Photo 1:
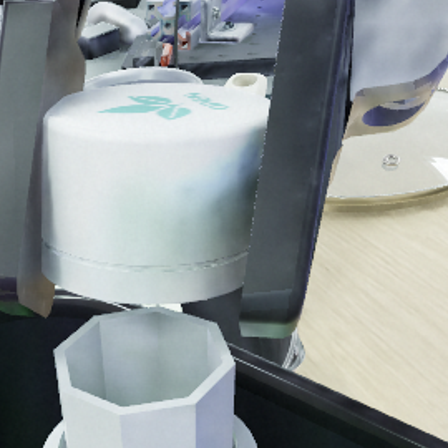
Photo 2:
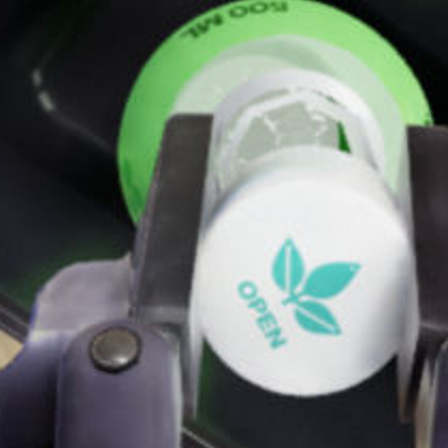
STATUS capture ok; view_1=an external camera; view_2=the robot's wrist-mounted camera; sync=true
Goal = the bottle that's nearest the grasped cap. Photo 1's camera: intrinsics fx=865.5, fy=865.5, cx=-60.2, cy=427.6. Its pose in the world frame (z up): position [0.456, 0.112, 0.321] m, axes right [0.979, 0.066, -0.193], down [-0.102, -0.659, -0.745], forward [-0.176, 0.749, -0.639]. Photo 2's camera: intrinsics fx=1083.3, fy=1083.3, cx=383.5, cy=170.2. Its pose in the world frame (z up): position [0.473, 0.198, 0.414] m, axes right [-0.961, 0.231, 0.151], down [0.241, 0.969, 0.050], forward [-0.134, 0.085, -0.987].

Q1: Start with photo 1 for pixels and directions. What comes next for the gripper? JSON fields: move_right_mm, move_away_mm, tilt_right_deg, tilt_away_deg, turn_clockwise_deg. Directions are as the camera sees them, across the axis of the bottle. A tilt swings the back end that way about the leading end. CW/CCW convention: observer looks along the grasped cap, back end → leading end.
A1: {"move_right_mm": -1.4, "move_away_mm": -10.5, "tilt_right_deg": -6, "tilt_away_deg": -10, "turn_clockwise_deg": 0}
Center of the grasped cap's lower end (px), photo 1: (146, 262)
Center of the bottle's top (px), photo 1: (140, 356)
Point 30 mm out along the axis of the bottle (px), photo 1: (128, 147)
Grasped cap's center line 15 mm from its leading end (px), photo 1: (153, 152)
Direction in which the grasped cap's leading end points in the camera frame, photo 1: [0.06, 0.85, 0.53]
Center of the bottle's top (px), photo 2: (300, 168)
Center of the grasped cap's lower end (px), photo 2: (306, 243)
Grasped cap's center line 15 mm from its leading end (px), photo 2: (307, 277)
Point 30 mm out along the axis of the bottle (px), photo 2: (318, 180)
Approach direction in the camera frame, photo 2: [-0.15, -0.05, 0.99]
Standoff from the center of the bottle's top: 8 mm
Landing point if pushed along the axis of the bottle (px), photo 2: (302, 237)
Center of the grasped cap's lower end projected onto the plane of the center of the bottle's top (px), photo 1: (148, 312)

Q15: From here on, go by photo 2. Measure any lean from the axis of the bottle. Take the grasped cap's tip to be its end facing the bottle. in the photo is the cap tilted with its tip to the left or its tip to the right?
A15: right

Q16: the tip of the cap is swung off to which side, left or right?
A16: right
